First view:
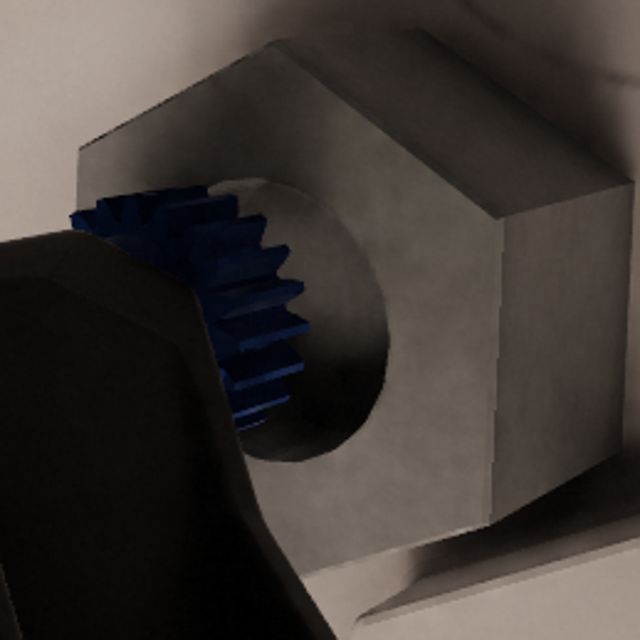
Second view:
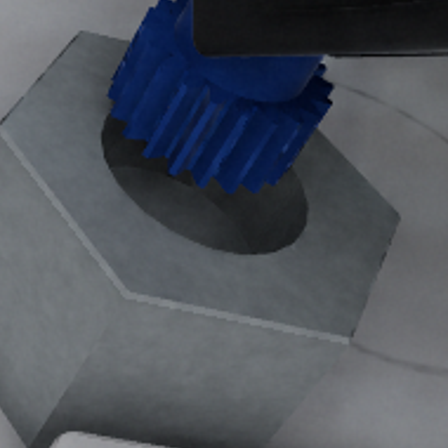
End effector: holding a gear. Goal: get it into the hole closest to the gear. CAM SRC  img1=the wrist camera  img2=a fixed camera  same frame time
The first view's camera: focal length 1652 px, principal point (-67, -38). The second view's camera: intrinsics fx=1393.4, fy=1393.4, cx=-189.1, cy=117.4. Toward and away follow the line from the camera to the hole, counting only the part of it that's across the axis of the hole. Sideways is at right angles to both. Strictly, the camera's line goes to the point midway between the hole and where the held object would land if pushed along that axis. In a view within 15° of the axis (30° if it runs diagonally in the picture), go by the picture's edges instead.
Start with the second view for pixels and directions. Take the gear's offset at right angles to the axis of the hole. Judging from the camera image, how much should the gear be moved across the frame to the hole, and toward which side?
3 mm toward the right

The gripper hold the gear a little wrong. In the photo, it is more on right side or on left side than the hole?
Left side

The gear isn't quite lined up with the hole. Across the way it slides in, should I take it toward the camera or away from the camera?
toward
